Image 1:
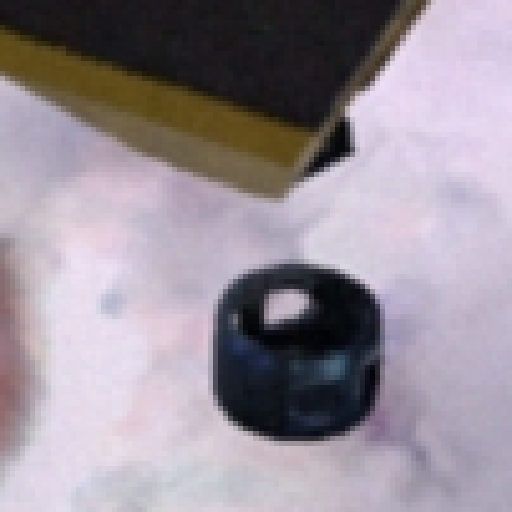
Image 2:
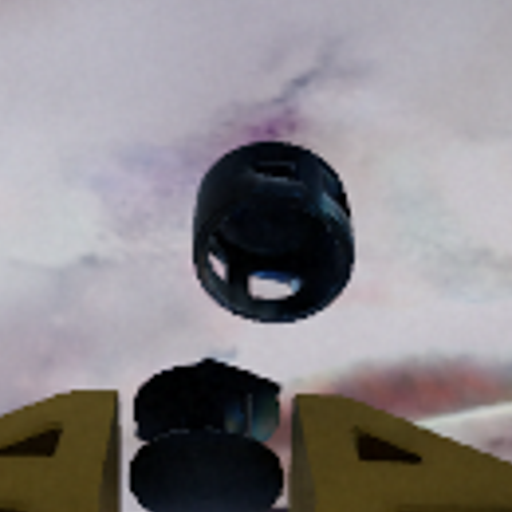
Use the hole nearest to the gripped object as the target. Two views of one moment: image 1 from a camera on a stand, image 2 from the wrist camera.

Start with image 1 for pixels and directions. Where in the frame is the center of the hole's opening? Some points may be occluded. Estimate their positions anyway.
(299, 310)
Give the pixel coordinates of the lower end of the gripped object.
(285, 146)
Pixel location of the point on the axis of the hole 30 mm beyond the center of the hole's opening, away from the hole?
(316, 58)
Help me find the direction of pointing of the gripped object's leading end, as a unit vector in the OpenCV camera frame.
[0.19, 0.80, 0.56]
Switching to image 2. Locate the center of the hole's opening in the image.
(273, 262)
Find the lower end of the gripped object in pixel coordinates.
(206, 405)
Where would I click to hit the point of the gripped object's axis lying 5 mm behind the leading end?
(206, 459)
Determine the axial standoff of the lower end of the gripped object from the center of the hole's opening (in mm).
14.0
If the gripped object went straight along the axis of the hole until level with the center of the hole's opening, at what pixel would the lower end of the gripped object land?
(211, 300)
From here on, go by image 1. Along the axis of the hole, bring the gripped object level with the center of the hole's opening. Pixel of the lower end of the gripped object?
(278, 262)
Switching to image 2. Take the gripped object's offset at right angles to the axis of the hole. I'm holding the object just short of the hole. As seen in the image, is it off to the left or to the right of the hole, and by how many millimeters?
To the left, 6.2 mm
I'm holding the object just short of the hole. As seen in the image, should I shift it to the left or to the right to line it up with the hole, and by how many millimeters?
To the right, 6.2 mm
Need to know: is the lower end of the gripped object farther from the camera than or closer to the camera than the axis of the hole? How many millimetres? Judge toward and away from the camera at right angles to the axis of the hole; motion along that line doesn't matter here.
4.9 mm farther
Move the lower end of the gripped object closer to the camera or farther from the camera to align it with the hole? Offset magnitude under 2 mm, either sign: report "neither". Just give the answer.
Closer
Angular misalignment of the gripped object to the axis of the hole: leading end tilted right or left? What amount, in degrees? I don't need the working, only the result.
1.6° left
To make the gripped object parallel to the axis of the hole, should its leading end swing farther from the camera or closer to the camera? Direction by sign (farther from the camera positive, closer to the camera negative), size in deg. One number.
12.2
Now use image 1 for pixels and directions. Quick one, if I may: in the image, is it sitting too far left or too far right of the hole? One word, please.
left
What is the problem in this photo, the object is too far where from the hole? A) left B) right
A
